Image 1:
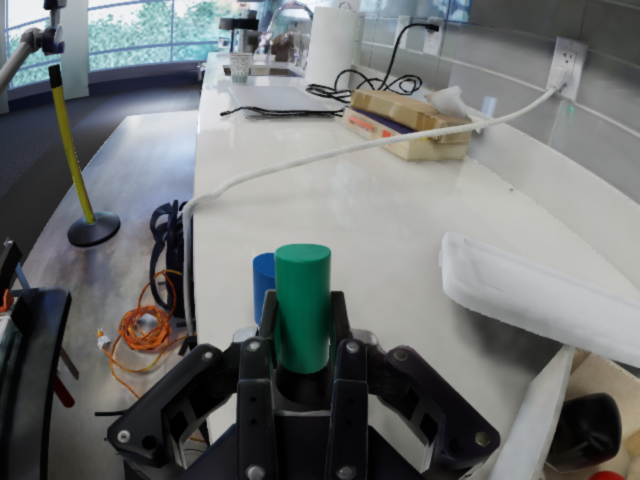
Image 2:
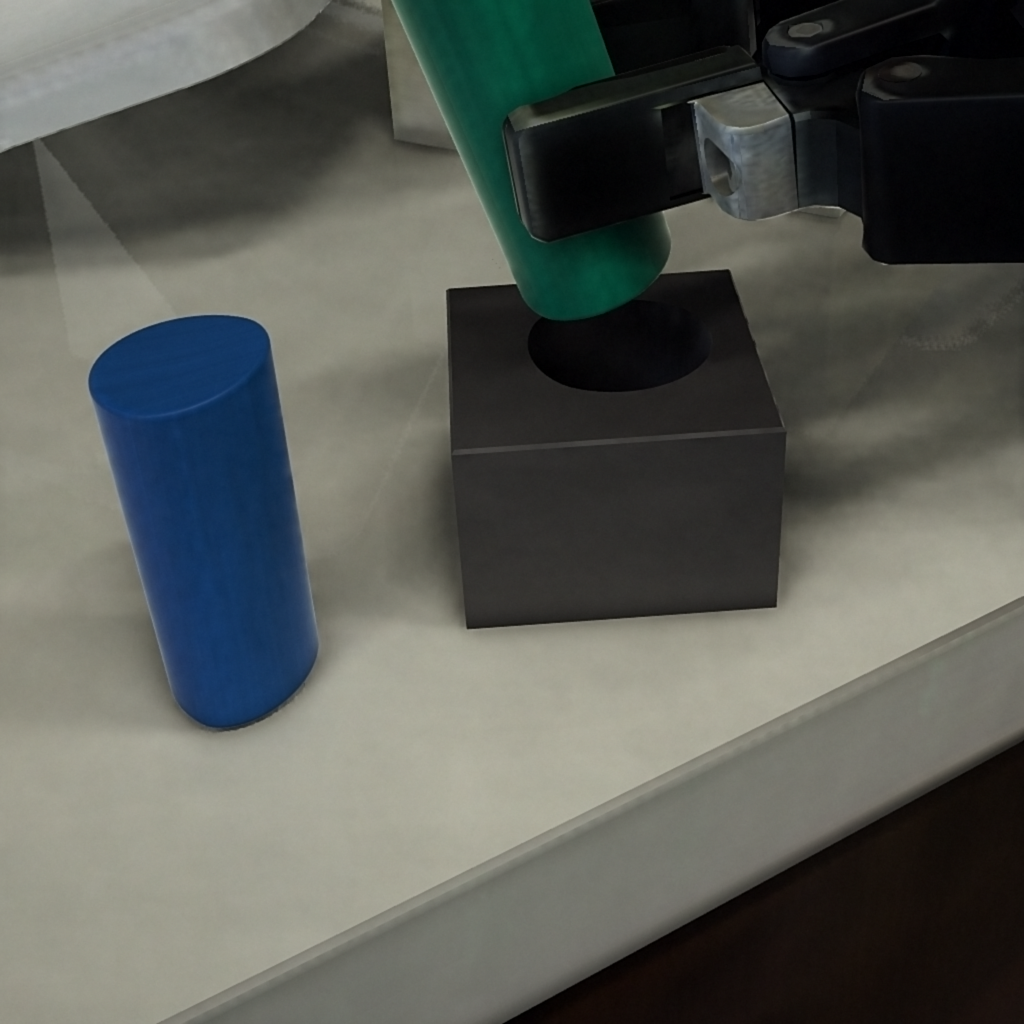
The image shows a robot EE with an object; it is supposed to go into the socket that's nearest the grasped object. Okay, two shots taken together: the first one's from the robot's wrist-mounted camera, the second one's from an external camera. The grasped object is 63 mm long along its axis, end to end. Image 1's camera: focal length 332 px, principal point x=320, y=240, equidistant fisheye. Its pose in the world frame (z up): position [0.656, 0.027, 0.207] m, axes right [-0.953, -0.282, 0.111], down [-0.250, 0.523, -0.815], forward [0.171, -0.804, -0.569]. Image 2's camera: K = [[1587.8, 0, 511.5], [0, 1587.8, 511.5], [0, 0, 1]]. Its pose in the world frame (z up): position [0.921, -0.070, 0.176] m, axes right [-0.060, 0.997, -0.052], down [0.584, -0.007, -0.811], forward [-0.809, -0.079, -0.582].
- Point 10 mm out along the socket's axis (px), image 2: x=616, y=291
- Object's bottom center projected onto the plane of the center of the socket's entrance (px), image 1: x=302, y=373
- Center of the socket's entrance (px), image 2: x=617, y=342
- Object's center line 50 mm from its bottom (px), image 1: x=303, y=276
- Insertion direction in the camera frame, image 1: [-0.11, 0.81, 0.57]
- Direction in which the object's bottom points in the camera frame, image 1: [-0.01, 0.96, 0.28]
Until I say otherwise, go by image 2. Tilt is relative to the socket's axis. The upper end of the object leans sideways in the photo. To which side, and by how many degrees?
Left, 16°
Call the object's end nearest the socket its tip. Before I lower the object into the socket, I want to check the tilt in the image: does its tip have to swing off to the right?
No
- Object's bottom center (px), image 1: x=304, y=358
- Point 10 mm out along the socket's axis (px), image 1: x=304, y=370
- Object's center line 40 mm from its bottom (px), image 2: x=514, y=66
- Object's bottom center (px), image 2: x=594, y=266
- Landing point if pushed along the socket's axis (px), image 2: x=596, y=347
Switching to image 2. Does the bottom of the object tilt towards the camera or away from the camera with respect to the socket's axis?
Away
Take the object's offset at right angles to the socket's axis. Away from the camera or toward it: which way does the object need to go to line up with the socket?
away
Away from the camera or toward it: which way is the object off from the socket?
toward
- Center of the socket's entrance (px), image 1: x=303, y=379
